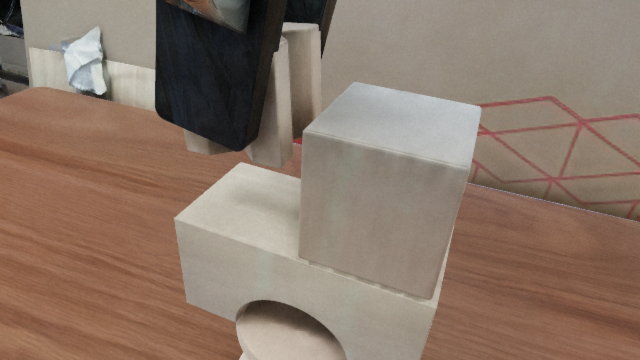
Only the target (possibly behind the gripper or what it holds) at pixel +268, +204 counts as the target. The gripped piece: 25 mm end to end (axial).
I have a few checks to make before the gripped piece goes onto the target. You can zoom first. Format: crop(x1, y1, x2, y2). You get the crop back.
crop(130, 30, 390, 290)
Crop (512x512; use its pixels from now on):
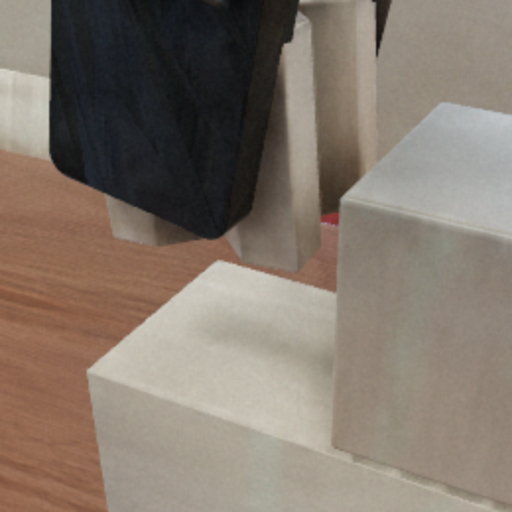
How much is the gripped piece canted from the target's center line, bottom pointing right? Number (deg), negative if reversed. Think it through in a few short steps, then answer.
Bottom at (253, 213)
10 mm back along its center line: (245, 134)
If it were straight, that would be at (252, 135)
The difference has a component of 6.3 px left
At about 8.77 px/mm, that's 6.3 / 8.77 = 0.7 mm
Its top leans asin(0.7 / 10) = 4° that way, so its bottom points right
=> +4
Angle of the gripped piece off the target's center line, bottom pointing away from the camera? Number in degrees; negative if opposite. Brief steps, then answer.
If it were straight, the gripped piece would be seen about 62° from end-on
It's seen about 66° from end-on
Its top leans 66 - 62 = 4° away from the camera, so its bottom points towards the camera
=> -4
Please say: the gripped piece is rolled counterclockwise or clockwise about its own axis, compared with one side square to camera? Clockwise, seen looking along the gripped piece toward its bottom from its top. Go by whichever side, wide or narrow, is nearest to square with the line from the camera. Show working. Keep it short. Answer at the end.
Across its bottom, its midline runs from (170, 199) to (343, 227)
Square to the camera, that would run from (152, 221) to (350, 205)
So it's rolled about 31° clockwise
=> clockwise
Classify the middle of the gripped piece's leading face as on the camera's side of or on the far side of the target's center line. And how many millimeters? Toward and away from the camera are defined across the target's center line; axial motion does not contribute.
6.9 mm to the far side
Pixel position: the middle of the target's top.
(273, 342)
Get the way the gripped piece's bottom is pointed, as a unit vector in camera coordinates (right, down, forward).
[0.01, 0.86, 0.51]
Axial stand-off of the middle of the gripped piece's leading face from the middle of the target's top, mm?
14.6 mm
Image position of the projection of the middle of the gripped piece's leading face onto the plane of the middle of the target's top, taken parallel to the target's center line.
(255, 311)
